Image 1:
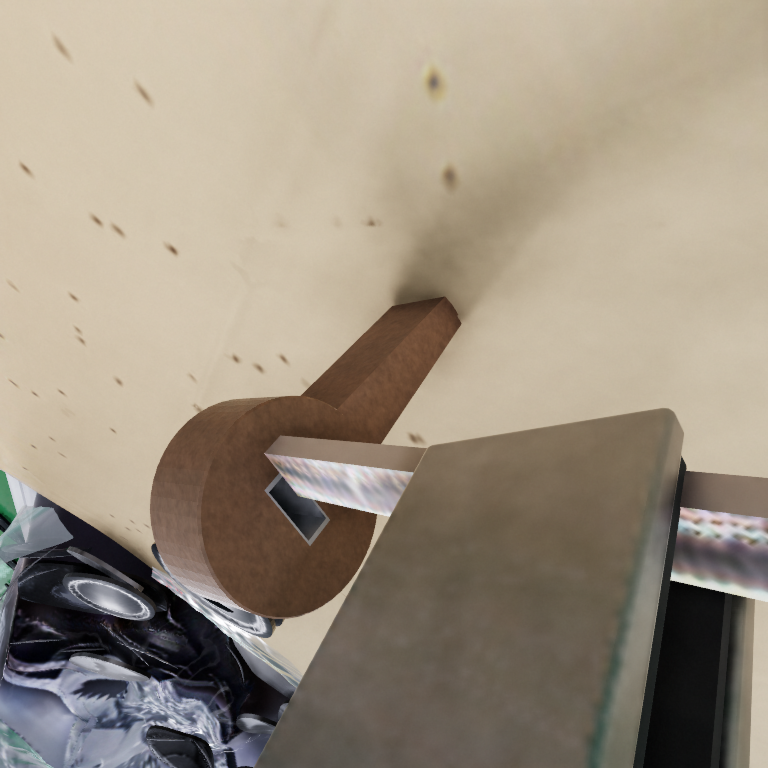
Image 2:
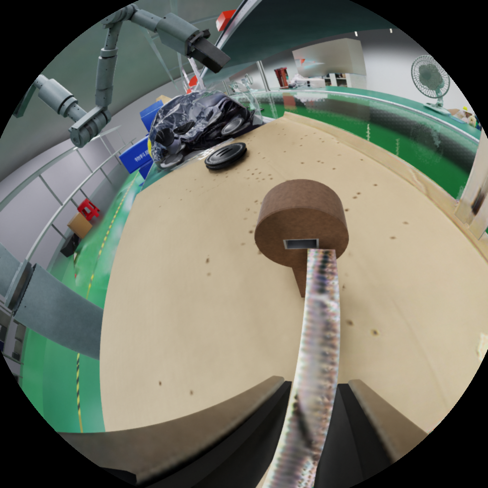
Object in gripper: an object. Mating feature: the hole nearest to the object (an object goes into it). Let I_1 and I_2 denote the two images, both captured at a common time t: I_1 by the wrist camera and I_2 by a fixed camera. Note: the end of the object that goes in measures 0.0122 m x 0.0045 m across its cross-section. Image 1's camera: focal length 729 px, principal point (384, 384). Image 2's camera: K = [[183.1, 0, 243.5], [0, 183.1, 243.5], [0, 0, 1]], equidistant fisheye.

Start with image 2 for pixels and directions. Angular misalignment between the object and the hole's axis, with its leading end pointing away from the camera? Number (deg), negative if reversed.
5
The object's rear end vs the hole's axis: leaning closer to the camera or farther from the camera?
closer
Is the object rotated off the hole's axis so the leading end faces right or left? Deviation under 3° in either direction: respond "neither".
neither
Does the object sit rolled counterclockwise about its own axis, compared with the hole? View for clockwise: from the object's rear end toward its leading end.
yes
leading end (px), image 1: (287, 465)
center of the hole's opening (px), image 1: (298, 505)
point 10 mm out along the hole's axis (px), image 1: (331, 509)
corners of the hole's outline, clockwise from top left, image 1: (288, 469), (326, 518), (308, 541), (268, 492)
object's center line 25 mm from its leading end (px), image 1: (369, 479)
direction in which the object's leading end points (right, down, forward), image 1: [-0.63, 0.00, 0.78]
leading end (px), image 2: (321, 251)
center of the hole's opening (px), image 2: (301, 244)
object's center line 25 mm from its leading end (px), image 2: (321, 304)
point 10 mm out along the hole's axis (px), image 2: (300, 263)
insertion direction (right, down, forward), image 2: [0.22, -0.78, 0.58]
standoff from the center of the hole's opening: 2.5 mm
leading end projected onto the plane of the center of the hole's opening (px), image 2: (321, 246)
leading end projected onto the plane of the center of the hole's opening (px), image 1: (279, 465)
